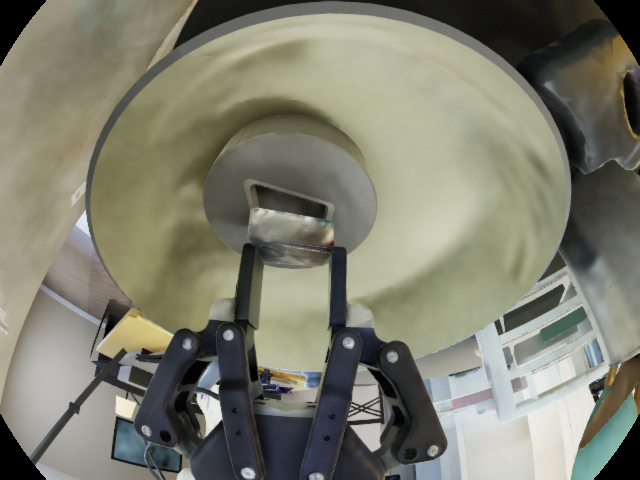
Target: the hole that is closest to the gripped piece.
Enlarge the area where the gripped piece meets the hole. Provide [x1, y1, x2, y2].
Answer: [220, 160, 360, 300]
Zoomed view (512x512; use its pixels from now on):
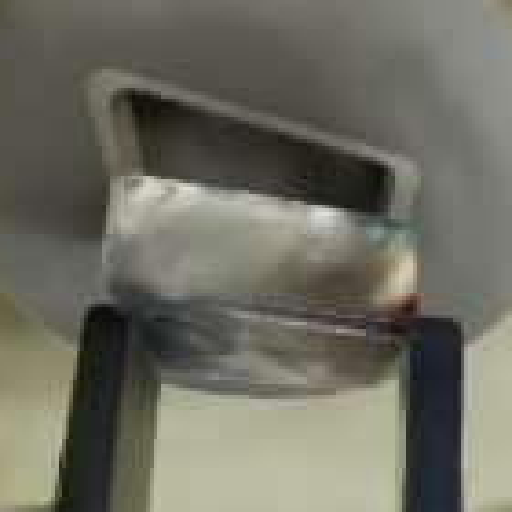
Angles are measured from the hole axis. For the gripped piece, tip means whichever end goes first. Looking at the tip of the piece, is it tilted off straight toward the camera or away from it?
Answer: Toward
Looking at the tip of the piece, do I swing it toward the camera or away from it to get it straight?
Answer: Away
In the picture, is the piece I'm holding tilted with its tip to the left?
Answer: Yes
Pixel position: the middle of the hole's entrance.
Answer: (248, 206)
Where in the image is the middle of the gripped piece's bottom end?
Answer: (263, 243)
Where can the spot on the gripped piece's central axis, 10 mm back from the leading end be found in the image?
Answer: (261, 308)
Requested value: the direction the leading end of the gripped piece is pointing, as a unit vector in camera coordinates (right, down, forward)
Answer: [-0.01, -0.92, 0.40]
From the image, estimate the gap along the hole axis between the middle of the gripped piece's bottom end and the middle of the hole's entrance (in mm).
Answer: 8.0 mm
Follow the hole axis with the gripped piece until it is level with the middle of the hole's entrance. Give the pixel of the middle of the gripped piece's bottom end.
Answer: (267, 206)
